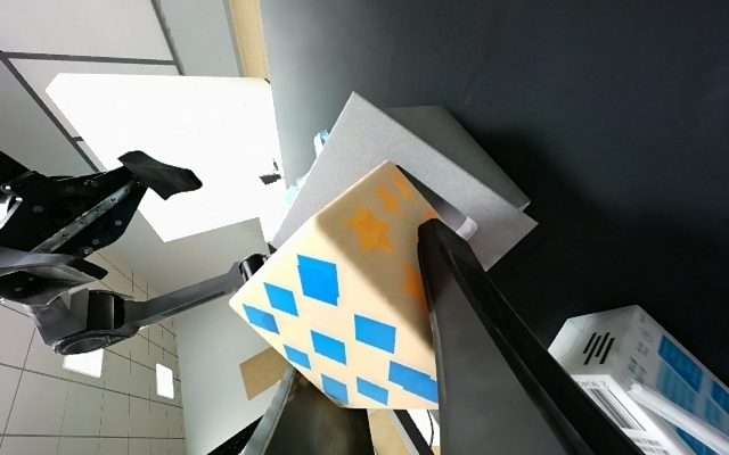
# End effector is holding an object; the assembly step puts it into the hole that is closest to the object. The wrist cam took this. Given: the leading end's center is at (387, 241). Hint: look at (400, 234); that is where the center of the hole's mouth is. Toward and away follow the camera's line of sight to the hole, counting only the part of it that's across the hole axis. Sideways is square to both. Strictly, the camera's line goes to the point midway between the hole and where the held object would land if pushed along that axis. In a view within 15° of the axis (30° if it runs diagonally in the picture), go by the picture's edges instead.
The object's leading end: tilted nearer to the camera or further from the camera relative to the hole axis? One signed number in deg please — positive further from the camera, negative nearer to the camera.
-16
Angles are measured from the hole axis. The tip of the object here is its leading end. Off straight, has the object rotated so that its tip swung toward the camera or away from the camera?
Toward the camera
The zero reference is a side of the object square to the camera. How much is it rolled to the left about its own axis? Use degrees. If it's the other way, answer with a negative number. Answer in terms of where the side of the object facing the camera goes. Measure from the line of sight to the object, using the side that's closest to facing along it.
-23
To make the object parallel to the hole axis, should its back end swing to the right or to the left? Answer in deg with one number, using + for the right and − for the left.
+1
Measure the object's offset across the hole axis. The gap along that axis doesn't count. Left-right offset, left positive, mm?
4.5 mm
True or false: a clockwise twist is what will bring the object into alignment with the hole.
False
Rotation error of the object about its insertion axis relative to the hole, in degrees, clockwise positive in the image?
+13
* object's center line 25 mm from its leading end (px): (370, 273)
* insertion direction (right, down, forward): [0.26, -0.23, 0.94]
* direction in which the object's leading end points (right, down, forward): [0.37, -0.46, 0.81]
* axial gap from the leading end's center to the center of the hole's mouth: 0.0237 m
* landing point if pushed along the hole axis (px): (394, 229)
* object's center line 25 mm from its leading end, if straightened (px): (377, 260)
